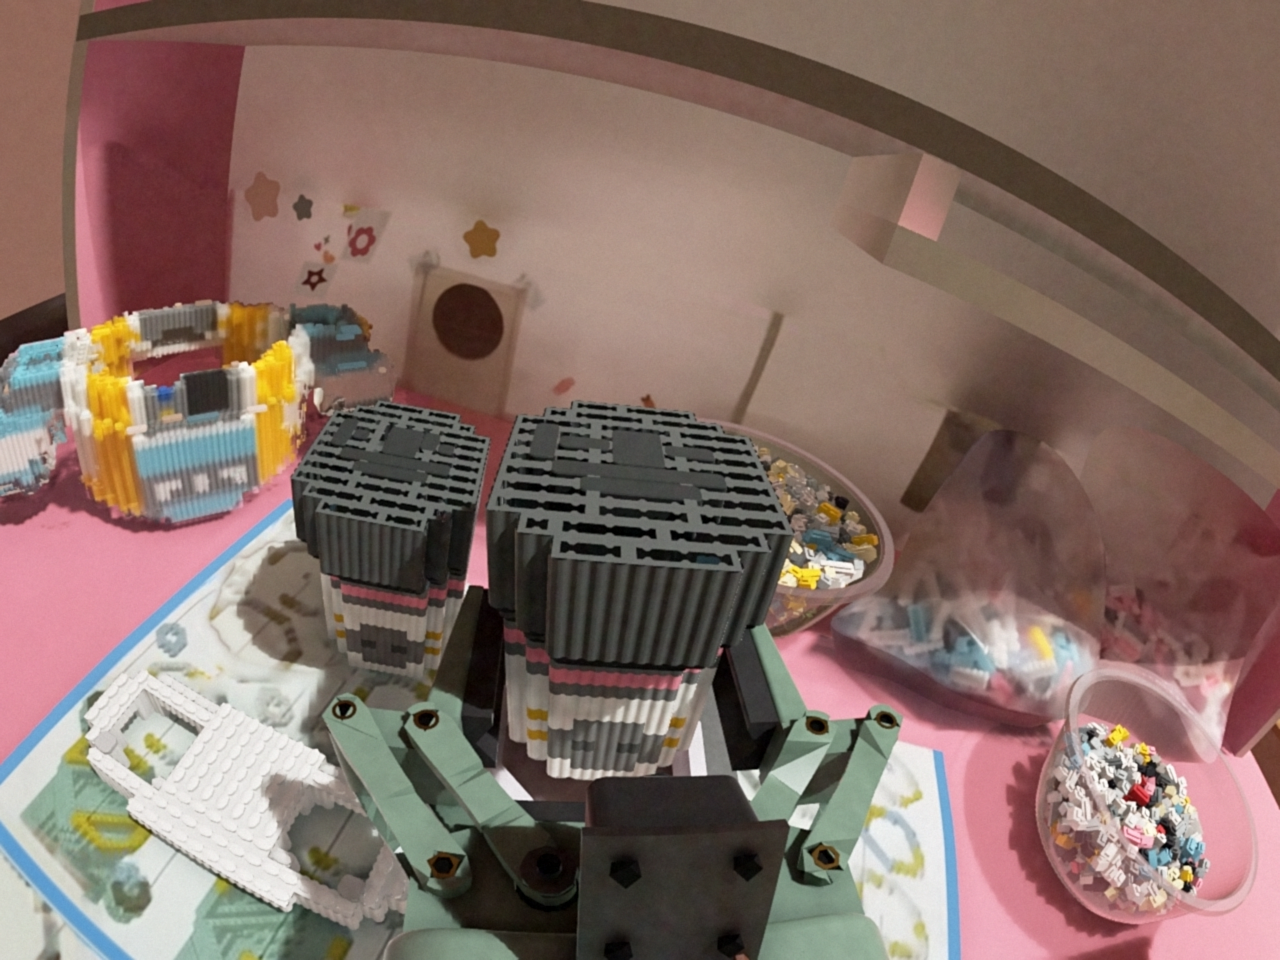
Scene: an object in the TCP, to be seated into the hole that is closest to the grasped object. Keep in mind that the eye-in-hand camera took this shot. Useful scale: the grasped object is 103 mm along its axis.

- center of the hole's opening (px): [599, 744]
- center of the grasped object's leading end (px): [599, 720]
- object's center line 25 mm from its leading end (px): [606, 671]
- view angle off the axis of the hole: 35°
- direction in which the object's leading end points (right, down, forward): [-0.13, 0.88, 0.47]
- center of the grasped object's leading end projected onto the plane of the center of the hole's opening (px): [595, 730]
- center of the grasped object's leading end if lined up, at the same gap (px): [604, 734]
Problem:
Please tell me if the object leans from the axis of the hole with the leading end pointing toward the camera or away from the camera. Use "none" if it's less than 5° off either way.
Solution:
none
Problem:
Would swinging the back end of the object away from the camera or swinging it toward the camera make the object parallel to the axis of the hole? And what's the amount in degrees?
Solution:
1° toward
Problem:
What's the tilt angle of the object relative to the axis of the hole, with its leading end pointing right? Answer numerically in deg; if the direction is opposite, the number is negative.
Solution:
9
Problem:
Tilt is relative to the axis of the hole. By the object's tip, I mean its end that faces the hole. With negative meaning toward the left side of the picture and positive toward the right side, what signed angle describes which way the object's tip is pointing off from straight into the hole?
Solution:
+9°
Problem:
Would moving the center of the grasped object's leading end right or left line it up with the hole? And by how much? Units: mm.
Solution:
3 mm right
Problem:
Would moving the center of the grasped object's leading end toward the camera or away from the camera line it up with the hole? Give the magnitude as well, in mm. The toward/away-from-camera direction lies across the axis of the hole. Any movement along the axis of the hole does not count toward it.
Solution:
5 mm toward
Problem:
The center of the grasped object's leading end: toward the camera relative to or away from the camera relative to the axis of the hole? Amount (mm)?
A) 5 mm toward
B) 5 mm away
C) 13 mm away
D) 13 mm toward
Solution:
B
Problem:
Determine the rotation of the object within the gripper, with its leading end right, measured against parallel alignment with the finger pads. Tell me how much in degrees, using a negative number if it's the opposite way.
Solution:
-1
